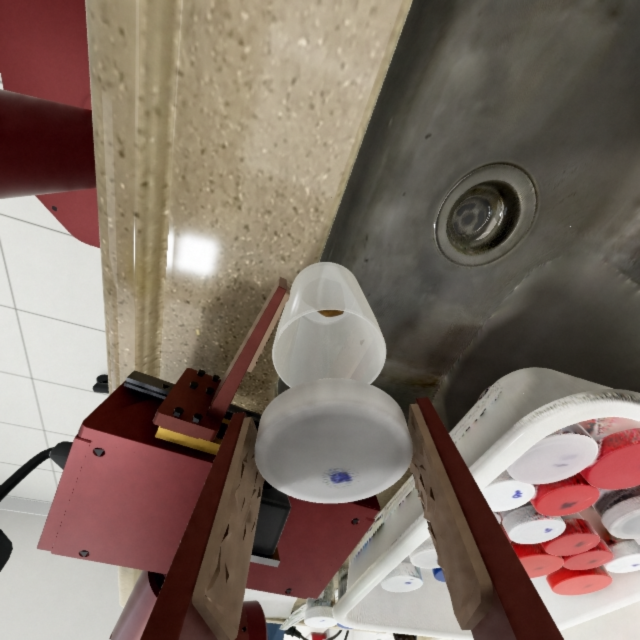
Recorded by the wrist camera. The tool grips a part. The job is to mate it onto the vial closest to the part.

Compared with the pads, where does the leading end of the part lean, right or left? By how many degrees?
0°
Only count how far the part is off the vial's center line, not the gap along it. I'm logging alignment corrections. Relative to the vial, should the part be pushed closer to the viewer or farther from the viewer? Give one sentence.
It should be pushed closer to the viewer.
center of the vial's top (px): (329, 358)
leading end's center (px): (332, 433)
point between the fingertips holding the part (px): (332, 434)
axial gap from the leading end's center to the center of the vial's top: 21 mm
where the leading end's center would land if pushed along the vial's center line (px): (329, 383)
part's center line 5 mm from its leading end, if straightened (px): (332, 448)
